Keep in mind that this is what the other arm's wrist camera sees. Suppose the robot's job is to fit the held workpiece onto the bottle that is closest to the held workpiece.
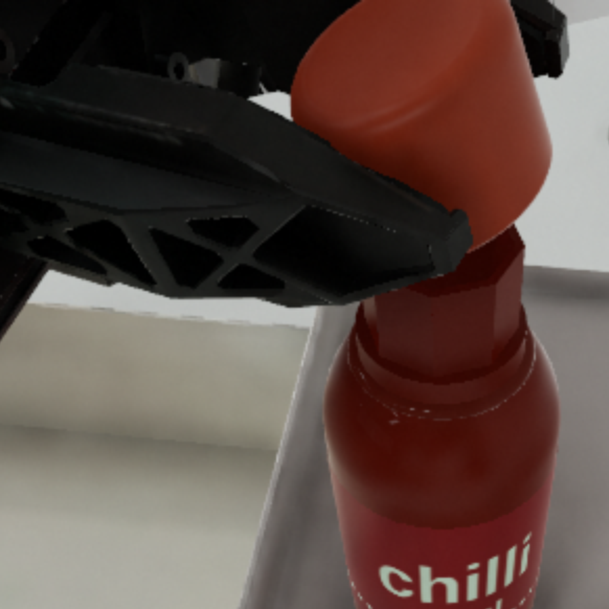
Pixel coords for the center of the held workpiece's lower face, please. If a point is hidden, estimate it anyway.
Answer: (449, 185)
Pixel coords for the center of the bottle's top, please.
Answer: (441, 239)
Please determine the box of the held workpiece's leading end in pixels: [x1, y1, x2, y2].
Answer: [352, 108, 552, 267]
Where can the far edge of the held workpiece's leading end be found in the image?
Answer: (447, 117)
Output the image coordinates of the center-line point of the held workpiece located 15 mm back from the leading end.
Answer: (407, 84)
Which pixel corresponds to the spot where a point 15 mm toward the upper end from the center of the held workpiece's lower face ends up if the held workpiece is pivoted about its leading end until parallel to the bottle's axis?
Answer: (449, 75)
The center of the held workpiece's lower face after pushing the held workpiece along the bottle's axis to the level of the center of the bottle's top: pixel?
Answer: (449, 233)
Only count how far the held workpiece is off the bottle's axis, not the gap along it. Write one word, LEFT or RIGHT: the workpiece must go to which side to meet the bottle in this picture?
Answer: LEFT
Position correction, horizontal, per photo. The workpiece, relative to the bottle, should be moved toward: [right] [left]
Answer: Left
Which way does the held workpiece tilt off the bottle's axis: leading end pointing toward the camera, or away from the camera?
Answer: Away
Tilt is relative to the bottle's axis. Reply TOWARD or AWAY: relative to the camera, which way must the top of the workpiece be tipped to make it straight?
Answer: AWAY
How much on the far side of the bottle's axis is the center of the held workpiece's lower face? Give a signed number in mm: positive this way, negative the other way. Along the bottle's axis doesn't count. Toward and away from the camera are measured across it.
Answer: 1.4
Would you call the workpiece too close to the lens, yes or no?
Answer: No
